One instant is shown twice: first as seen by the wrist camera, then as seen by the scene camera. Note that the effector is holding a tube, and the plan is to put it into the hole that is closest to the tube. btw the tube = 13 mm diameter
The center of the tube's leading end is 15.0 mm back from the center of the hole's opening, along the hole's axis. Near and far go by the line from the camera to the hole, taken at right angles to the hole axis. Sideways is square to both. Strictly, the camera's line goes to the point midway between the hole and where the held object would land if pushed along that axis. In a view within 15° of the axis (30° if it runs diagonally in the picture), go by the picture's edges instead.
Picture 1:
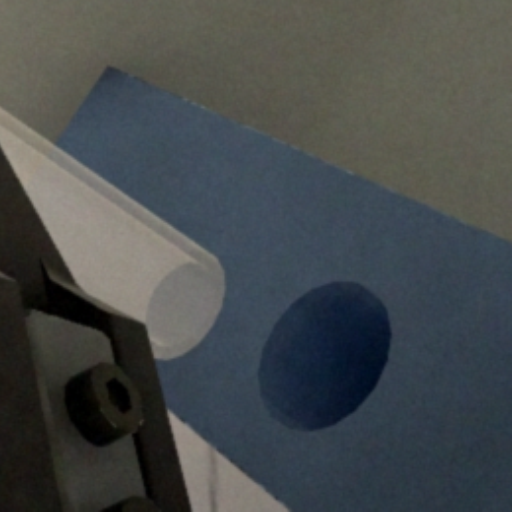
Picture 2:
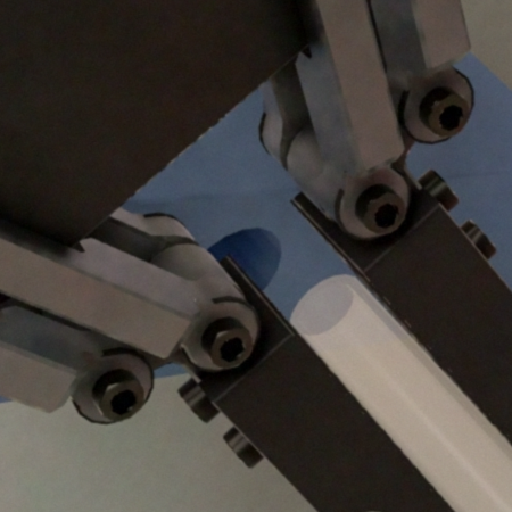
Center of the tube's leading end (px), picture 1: (179, 304)
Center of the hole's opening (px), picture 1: (322, 354)
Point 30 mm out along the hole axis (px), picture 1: (133, 218)
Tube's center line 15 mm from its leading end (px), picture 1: (82, 239)
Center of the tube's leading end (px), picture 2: (325, 309)
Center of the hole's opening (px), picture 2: (232, 274)
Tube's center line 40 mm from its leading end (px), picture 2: (485, 485)
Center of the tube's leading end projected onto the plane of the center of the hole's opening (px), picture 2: (271, 248)
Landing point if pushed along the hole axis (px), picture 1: (269, 367)

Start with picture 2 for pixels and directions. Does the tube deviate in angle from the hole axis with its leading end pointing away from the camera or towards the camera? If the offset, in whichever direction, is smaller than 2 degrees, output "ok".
ok

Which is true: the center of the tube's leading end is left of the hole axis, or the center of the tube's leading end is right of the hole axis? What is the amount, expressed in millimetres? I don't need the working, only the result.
Right, 7.1 mm

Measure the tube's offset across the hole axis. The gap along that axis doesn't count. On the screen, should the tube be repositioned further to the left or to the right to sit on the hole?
It should be repositioned further to the left.

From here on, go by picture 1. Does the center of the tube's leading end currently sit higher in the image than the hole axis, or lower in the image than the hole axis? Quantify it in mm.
Lower, 4.5 mm

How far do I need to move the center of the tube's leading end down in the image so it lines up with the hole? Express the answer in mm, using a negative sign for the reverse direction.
-4.5
